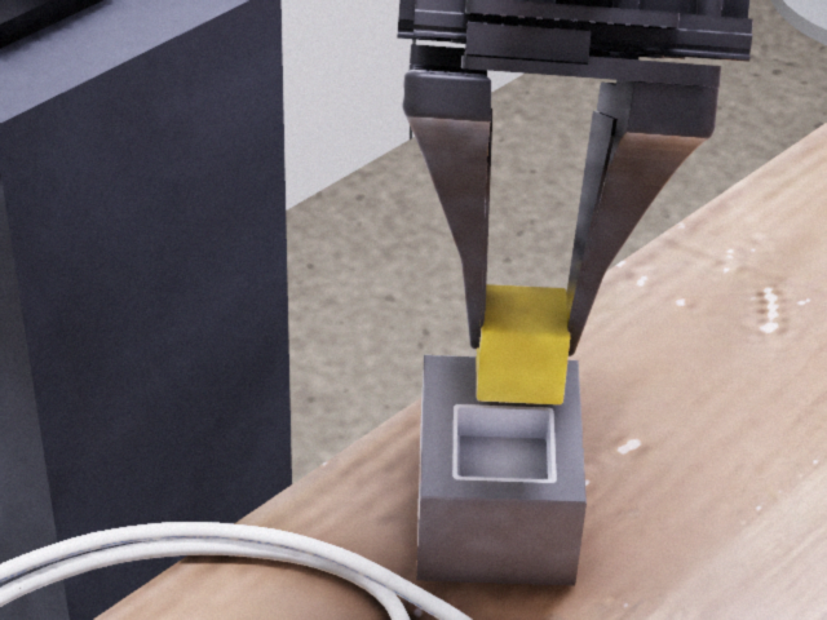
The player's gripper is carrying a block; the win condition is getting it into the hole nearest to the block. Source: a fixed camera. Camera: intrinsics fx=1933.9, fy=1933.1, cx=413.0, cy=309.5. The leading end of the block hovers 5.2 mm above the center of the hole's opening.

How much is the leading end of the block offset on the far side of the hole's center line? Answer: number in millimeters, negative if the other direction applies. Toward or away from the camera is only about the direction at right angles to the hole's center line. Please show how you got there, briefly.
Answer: Leading end at (518, 378), hole at (504, 442)
Gap along the axis ≈ 5.2 mm
Pushed straight in, it lands at (517, 390)
Its miss has a component of 53.0 px further from the camera
Scale that way ≈ 2.5 px/mm
Offset = 53.0 / 2.5 = 21.2 mm
Answer: +21.2
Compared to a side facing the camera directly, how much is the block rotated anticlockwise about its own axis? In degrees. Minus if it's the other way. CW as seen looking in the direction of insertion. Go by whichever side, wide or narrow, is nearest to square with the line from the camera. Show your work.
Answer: Across its leading end, its midline runs from (476, 376) to (561, 380)
Square to the camera, that would run from (476, 374) to (561, 382)
So it's rolled about 4° anticlockwise
Answer: +4
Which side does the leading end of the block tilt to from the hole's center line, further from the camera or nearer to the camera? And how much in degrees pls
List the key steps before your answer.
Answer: If it were straight, the block would be seen about 45° from end-on
It's seen about 54° from end-on
Its top leans 54 - 45 = 9° further from the camera, so its leading end points nearer to the camera
Answer: 9° nearer
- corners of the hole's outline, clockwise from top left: (457, 407), (549, 410), (552, 479), (457, 476)
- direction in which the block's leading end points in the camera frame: [-0.04, 0.82, 0.57]
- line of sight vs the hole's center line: 43°
